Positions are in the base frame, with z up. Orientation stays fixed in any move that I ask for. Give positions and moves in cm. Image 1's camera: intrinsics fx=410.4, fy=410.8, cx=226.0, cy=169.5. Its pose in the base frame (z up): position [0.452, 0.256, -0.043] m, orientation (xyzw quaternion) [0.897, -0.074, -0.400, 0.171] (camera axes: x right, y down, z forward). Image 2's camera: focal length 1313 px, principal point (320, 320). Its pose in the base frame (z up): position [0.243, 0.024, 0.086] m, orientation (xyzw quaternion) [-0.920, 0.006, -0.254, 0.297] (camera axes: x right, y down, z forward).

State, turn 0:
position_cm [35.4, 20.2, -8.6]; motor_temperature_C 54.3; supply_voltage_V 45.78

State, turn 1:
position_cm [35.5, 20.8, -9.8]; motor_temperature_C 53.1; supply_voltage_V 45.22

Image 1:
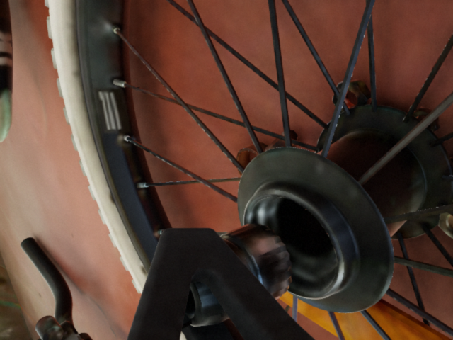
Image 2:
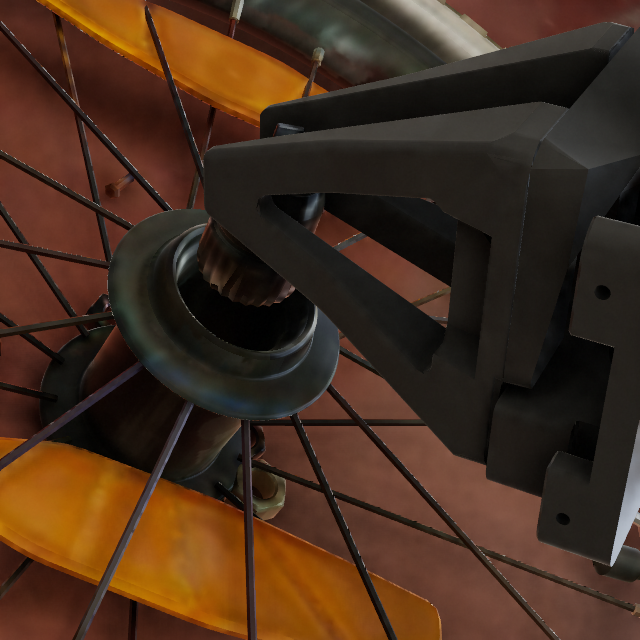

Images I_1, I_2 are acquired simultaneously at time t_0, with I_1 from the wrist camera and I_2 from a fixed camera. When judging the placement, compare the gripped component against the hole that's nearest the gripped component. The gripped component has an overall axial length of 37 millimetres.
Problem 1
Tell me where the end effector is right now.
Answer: [35.5, 20.8, -9.8]
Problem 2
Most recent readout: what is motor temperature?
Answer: 53.1 C
